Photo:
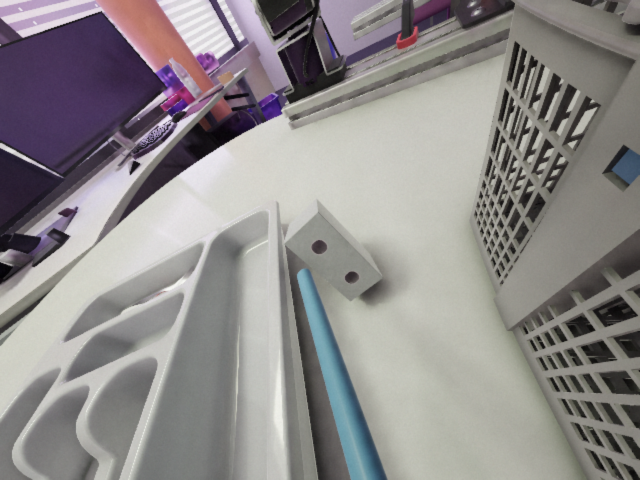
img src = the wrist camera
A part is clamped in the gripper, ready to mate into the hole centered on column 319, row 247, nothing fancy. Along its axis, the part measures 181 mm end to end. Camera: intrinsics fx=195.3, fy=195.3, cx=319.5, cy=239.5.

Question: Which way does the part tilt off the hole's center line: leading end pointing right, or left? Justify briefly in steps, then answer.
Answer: Leading end at (303, 274)
50 mm back along its center line: (331, 361)
If it were straight, that would be at (298, 367)
The difference has a component of 33.7 px right
At about 3.26 px/mm, that's 33.7 / 3.26 = 10.3 mm
Its back end leans asin(10.3 / 50) = 12° that way, so its leading end points left
So: left
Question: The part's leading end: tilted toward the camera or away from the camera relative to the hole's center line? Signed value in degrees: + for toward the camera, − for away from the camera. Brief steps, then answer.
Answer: If it were straight, the part would be seen about 34° from end-on
It's seen about 34° from end-on
Its back end leans 34 - 34 = 0°
So: 0
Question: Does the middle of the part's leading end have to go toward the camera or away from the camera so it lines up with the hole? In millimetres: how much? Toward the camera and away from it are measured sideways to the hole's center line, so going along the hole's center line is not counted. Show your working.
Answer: Leading end at (303, 274), hole at (319, 247)
Gap along the axis ≈ 15.0 mm
Pushed straight in, it lands at (304, 260)
Its miss has a component of 12.6 px away from the camera
Scale that way ≈ 1.48 px/mm
Offset = 12.6 / 1.48 = 8.5 mm
So: toward, 8.5 mm
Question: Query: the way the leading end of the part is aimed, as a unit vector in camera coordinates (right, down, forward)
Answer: [-0.25, -0.39, 0.89]
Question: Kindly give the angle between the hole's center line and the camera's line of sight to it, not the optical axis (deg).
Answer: 26°
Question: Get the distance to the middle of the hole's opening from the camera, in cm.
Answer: 11.6 cm
